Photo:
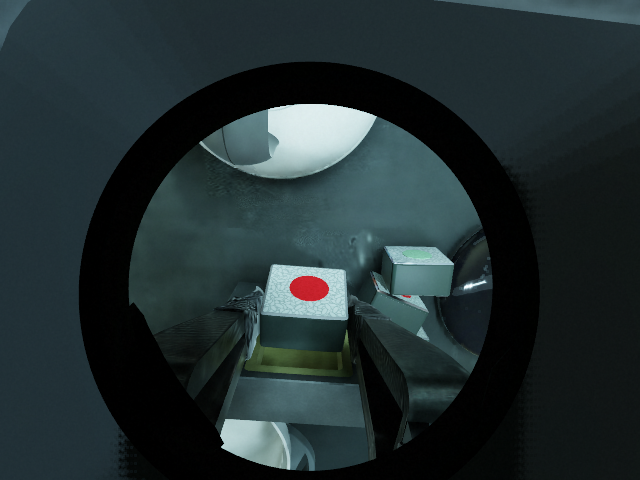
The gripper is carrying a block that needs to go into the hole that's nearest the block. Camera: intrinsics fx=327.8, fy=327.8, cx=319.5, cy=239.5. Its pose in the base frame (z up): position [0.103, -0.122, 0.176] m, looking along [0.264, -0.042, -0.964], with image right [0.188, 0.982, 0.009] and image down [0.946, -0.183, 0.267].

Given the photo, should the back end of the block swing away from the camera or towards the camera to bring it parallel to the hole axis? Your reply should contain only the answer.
Away

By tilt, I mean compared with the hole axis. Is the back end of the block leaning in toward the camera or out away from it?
toward

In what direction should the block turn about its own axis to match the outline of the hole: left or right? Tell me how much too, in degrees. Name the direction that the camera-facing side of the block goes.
0 degrees

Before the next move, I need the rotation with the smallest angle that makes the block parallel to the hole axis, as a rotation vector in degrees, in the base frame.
[-4, -13, 1]

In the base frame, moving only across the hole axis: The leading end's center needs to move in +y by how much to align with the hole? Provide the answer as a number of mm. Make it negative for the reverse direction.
-0.1

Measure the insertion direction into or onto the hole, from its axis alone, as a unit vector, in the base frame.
[0.96, -0.27, 0.00]

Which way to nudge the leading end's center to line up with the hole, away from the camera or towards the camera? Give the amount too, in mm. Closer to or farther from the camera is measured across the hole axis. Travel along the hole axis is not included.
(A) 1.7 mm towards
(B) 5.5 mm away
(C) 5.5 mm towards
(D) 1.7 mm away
D

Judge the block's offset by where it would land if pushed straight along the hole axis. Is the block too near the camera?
Yes

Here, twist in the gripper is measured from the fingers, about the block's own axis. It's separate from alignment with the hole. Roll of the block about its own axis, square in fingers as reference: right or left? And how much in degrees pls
0 degrees

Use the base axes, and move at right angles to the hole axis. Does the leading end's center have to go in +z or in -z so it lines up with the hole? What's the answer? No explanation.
-z

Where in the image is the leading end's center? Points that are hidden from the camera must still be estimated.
(303, 323)

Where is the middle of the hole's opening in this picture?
(301, 343)

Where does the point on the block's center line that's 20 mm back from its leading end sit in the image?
(307, 291)

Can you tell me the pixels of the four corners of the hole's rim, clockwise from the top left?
(267, 321), (338, 326), (344, 370), (255, 364)

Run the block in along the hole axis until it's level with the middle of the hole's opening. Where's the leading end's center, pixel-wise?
(301, 345)

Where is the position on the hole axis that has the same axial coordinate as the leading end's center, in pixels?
(303, 321)

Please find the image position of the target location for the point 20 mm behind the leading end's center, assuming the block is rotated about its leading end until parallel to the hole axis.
(306, 285)
